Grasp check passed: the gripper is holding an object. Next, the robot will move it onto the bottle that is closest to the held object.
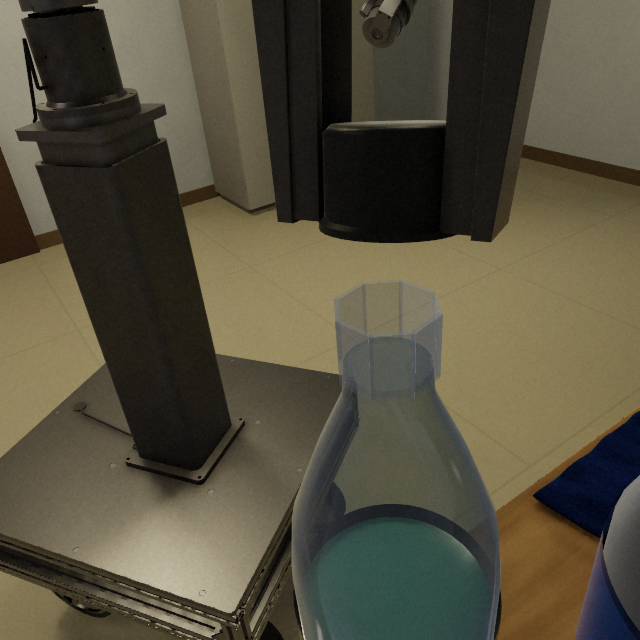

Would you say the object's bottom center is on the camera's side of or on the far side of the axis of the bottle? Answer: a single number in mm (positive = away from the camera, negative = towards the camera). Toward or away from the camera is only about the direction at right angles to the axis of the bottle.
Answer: 3.8
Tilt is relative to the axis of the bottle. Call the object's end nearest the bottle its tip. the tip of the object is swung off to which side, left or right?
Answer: left
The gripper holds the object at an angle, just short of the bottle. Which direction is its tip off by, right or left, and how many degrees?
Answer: Left, 3 degrees
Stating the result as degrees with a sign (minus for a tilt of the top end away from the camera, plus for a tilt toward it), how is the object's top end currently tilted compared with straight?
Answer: -12°
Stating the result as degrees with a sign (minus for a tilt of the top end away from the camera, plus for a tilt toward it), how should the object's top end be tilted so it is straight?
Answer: +12°
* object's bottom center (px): (390, 226)
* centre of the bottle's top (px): (386, 305)
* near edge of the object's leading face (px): (392, 243)
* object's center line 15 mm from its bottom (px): (391, 168)
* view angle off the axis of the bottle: 59 deg
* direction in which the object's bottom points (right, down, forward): [0.03, 0.94, 0.35]
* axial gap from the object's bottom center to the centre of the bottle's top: 22.1 mm
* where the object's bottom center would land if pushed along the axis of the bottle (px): (392, 298)
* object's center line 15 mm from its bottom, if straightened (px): (389, 171)
